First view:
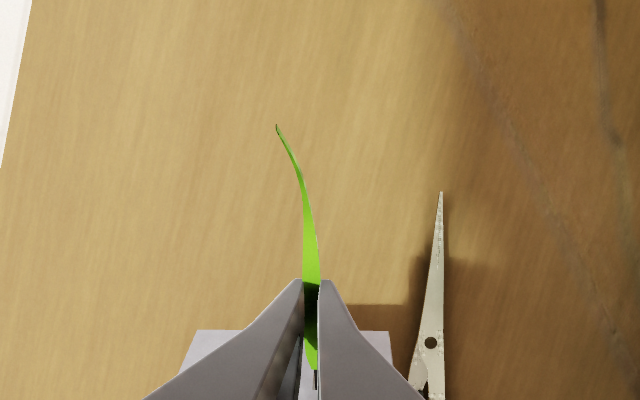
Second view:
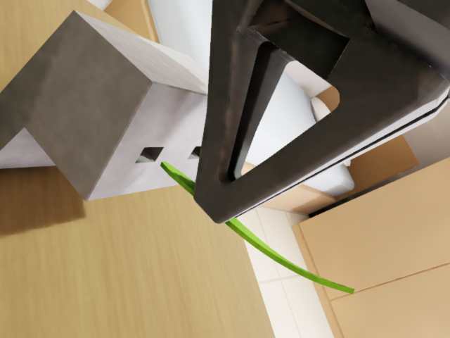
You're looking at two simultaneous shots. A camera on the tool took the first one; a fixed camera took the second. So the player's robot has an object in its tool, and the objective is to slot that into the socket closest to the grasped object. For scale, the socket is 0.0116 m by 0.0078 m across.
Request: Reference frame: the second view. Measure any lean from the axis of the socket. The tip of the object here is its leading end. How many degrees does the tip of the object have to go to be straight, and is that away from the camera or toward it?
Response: 4°, toward the camera
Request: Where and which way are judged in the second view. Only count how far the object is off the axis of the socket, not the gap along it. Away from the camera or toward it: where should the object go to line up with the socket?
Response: Toward it
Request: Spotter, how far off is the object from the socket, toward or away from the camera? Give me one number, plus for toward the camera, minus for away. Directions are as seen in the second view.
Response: -5.2 mm
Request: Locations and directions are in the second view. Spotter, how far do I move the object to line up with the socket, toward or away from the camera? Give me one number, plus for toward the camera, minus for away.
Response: +5.2 mm
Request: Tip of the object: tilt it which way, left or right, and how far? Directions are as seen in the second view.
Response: 6° to the right
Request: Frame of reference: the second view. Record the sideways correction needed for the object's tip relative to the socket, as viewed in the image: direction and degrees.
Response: Right, 6°
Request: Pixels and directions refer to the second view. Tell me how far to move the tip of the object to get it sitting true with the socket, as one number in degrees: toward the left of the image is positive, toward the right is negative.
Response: -6°
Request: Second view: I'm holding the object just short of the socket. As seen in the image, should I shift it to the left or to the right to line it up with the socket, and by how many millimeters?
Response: To the left, 1.2 mm
